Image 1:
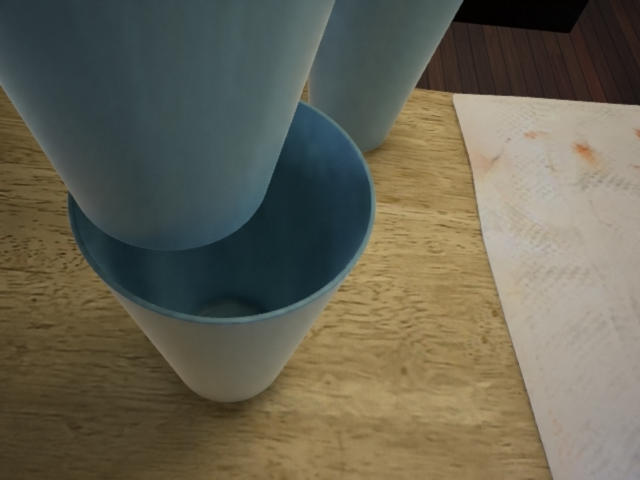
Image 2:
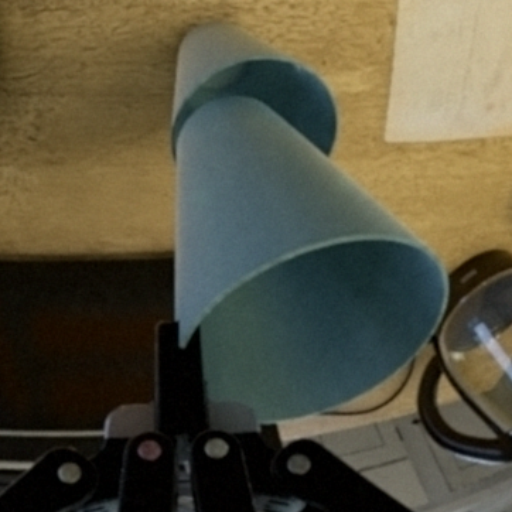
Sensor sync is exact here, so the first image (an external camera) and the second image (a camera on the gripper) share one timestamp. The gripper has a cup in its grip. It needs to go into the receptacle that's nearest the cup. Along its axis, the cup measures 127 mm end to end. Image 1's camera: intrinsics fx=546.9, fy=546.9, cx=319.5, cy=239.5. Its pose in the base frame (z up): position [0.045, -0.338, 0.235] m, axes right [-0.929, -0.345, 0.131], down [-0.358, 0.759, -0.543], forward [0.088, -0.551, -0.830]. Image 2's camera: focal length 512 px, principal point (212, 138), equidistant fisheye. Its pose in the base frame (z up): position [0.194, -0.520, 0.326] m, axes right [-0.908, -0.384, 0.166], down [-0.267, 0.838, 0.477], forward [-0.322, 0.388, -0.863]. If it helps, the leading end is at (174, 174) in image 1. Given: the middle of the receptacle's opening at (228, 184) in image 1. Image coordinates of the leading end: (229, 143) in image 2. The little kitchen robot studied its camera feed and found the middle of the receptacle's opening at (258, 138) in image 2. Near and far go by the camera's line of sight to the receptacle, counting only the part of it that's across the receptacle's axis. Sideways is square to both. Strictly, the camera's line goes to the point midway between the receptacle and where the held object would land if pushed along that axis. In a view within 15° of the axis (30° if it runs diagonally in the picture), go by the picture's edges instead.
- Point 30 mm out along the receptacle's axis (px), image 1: (227, 108)
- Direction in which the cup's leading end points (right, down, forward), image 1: [-0.15, 0.54, 0.83]
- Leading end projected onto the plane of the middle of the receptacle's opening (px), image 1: (175, 181)
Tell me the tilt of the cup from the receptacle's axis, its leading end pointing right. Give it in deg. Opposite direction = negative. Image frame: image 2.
-1
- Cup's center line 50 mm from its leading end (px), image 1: (158, 20)
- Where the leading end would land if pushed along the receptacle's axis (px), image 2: (228, 140)
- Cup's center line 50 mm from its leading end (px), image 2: (256, 202)
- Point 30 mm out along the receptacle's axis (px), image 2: (274, 169)
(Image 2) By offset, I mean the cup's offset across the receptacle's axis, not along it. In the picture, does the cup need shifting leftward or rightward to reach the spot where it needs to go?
It needs shifting rightward.
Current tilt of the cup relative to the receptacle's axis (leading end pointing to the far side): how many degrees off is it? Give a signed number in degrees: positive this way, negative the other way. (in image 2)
-1
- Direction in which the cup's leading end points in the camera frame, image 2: [-0.19, -0.48, 0.86]
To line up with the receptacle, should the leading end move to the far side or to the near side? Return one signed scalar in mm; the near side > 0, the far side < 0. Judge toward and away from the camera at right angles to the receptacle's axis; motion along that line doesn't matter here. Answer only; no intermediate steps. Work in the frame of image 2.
-6.0
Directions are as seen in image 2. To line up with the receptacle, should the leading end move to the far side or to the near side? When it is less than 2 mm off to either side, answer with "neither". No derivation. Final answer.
Far side
